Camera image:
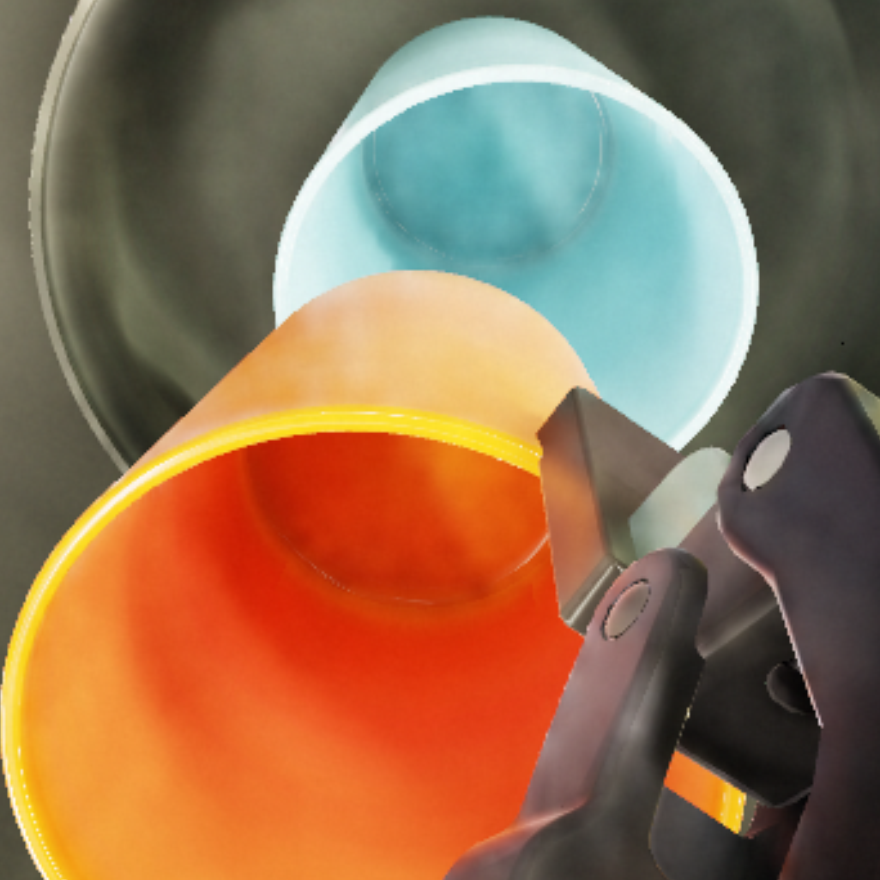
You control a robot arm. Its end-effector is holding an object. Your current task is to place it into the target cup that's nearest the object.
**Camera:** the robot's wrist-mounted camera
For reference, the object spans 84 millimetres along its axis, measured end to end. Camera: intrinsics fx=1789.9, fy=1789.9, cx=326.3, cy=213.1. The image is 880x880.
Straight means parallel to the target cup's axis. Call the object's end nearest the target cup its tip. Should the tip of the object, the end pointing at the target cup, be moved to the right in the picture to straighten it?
No
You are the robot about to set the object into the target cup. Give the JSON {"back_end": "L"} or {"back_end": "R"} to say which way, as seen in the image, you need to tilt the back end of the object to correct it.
{"back_end": "R"}
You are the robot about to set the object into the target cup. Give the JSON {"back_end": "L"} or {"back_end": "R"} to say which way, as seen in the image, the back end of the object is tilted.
{"back_end": "L"}
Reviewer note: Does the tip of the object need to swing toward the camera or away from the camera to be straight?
The tip needs to swing 4° toward the camera.
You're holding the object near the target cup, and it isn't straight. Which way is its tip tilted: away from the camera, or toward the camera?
away
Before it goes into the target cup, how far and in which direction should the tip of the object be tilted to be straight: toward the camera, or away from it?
4° toward the camera
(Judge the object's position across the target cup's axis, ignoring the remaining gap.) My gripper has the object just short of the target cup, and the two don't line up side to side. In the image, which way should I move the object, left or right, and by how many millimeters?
Right, 17.3 mm
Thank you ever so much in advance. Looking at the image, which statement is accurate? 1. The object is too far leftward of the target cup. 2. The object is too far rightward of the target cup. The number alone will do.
1
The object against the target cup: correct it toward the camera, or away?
toward the camera
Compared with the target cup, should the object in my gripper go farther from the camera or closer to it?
It should go closer to the camera.
